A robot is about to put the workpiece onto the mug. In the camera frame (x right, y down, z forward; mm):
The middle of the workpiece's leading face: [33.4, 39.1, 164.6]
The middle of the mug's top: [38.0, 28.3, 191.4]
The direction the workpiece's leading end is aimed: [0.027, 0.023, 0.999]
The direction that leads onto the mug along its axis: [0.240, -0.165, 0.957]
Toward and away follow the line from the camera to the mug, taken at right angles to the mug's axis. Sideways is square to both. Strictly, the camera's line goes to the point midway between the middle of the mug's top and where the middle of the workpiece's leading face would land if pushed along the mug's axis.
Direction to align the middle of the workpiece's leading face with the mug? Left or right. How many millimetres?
left, 2.8 mm

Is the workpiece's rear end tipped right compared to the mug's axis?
yes

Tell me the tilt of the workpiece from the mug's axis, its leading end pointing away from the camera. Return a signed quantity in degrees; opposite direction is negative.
12

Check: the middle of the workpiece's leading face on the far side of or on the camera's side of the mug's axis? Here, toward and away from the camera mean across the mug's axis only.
far side
